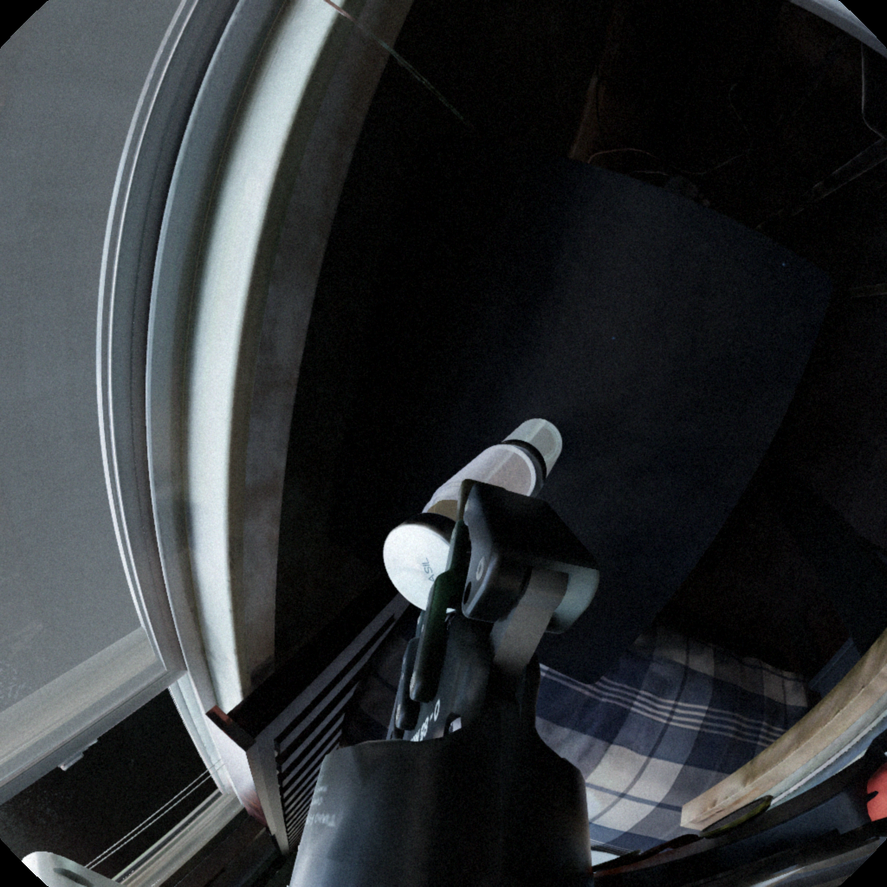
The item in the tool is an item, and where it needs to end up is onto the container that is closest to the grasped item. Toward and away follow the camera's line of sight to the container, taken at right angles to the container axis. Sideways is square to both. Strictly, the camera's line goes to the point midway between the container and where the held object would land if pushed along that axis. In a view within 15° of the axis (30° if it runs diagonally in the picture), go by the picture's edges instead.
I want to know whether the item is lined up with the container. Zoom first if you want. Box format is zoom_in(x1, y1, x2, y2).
zoom_in(390, 420, 560, 590)
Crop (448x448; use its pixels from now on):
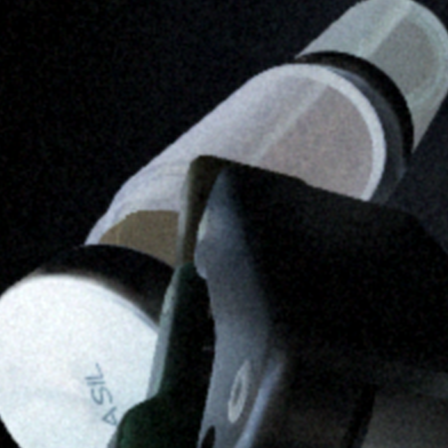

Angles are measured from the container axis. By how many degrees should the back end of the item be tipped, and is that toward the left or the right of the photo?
5°, toward the right.

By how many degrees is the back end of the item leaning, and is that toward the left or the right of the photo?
5°, toward the left.

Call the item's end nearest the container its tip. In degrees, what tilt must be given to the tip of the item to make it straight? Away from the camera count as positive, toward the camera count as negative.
+4°

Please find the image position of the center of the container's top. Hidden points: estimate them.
(171, 293)

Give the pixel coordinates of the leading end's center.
(133, 362)

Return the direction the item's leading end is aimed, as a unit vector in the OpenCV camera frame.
[0.52, -0.26, 0.82]

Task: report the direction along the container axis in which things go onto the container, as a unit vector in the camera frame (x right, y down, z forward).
[0.42, -0.26, 0.87]

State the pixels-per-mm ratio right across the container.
5.4

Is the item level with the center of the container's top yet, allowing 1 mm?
No

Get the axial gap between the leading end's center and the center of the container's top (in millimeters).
24.0 mm

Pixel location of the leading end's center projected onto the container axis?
(115, 355)

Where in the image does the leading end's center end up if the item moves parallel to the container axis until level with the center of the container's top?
(188, 298)
